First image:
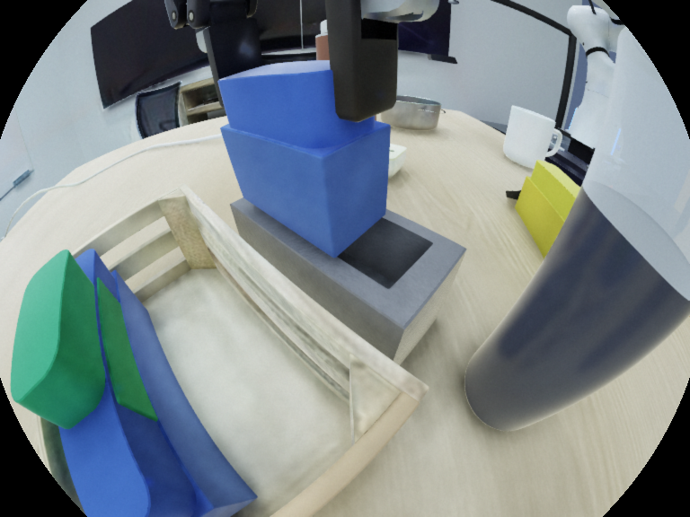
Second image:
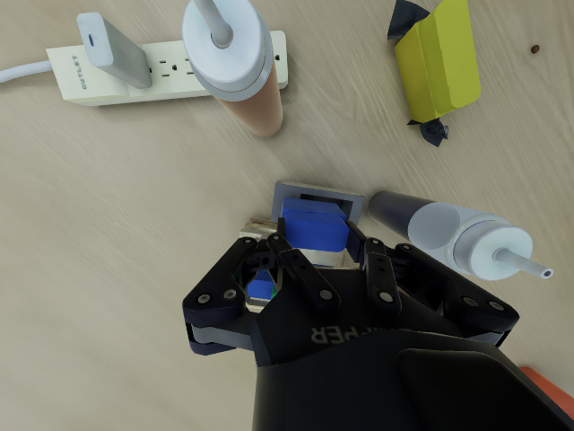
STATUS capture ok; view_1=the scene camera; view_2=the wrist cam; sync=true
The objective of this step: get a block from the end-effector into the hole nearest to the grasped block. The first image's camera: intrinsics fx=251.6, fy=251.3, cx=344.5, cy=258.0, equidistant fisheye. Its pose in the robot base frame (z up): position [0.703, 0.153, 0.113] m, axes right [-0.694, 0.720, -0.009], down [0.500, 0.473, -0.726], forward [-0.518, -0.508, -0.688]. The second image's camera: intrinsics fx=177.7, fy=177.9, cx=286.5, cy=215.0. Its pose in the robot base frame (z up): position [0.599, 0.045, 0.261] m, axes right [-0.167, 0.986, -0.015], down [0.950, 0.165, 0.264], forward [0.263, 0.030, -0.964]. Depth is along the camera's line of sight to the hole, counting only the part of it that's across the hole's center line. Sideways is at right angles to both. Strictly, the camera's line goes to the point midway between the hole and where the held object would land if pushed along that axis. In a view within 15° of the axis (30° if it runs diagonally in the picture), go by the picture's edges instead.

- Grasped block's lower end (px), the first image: (306,203)
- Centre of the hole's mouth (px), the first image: (348,227)
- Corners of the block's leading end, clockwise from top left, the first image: (242,197), (289,169), (386,213), (334,258)
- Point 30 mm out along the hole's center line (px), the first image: (348,159)
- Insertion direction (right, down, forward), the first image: [0.01, 0.73, 0.69]
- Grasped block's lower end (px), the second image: (307,212)
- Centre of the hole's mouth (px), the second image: (324,210)
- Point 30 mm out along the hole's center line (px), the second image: (329,216)
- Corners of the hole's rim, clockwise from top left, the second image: (300,193), (353,201), (347,226), (296,218)
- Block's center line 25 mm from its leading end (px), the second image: (310,221)
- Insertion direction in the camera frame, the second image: [0.01, -0.26, 0.96]
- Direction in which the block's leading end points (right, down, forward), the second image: [-0.01, -0.38, 0.93]
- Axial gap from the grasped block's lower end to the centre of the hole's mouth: 0.61 cm
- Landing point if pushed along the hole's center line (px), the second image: (307,211)
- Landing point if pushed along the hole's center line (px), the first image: (308,214)
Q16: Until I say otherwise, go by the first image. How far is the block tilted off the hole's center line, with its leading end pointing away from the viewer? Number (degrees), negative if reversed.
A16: 6
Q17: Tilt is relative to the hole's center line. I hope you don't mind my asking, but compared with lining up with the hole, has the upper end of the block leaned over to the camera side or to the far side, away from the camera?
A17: Camera side
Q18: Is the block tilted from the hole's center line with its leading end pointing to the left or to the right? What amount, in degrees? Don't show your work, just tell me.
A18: 3° right
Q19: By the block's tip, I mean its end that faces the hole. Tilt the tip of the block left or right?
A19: Left
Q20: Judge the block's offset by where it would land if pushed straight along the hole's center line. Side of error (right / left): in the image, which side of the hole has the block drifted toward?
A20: Left
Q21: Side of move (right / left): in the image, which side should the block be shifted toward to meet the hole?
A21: Right
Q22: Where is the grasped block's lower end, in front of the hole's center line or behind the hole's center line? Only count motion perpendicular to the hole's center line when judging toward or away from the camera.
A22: Behind
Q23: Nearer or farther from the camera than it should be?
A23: farther
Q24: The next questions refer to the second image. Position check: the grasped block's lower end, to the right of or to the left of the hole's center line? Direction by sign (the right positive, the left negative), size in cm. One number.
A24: -1.87
